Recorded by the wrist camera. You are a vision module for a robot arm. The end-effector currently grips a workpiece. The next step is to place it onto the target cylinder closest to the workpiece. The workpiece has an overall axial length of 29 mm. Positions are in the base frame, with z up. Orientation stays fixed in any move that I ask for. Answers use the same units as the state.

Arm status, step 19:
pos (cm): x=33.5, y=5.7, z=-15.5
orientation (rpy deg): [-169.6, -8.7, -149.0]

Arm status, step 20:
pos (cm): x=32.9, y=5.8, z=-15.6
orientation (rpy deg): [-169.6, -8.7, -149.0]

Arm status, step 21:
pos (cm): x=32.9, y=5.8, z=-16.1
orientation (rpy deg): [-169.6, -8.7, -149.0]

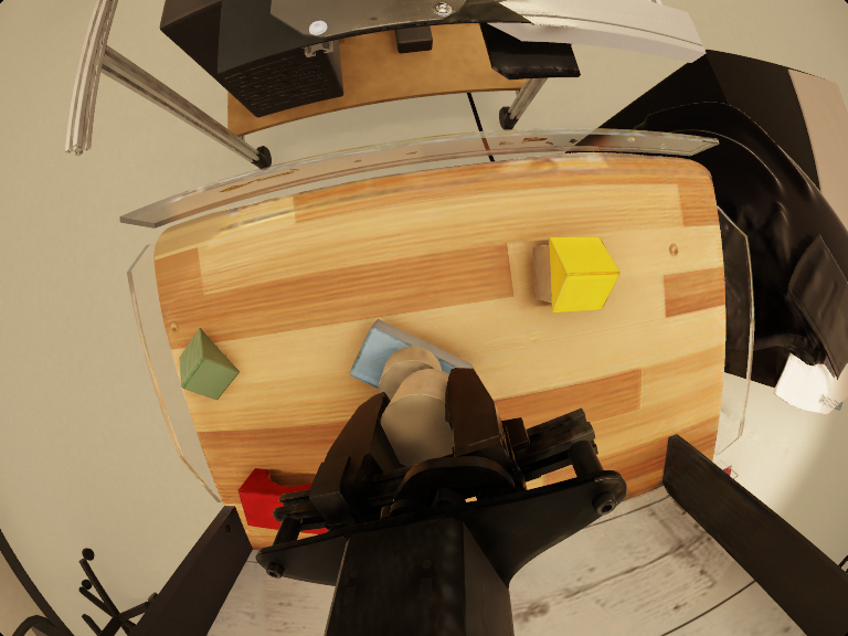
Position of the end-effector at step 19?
x=33.5, y=5.7, z=-15.5
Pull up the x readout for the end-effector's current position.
32.9 cm
